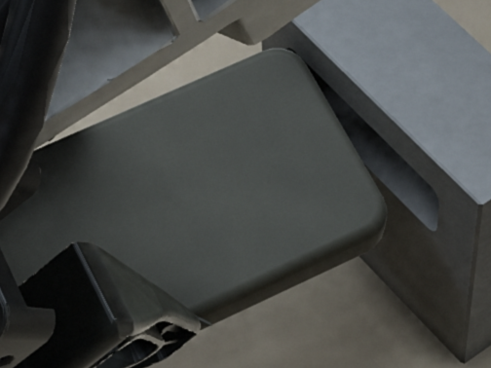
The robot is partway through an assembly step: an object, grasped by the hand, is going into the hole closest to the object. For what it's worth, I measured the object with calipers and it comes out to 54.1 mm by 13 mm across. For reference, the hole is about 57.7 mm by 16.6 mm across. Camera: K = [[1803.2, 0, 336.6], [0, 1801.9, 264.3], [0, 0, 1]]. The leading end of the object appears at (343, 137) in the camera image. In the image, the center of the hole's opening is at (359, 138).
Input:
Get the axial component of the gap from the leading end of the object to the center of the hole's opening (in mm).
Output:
3.9 mm
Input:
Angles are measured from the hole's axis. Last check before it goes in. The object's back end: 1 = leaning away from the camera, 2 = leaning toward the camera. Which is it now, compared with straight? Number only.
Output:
1
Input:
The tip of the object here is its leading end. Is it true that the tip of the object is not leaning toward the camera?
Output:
No
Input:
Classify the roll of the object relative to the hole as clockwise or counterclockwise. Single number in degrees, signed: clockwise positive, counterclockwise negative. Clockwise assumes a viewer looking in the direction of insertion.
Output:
+11
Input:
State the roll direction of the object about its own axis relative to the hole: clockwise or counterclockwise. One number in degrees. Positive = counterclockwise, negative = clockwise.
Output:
-11
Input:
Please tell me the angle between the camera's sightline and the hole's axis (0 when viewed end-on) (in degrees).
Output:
67 degrees
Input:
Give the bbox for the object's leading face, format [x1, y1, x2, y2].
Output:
[297, 50, 392, 225]
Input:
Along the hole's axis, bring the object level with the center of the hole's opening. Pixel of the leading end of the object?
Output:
(356, 129)
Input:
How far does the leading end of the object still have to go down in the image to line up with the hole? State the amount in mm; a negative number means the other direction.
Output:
+2.2
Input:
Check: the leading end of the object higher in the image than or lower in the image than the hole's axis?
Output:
Higher
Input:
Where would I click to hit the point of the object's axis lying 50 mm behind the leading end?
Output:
(152, 224)
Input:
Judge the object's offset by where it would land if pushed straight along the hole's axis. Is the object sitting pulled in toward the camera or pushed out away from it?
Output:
Pulled in toward the camera, 1.0 mm.
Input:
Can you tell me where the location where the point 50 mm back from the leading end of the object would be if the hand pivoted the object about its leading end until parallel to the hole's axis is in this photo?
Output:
(170, 245)
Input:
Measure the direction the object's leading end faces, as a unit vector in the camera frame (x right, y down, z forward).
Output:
[0.88, -0.41, 0.22]
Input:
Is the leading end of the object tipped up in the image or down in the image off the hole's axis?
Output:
Down
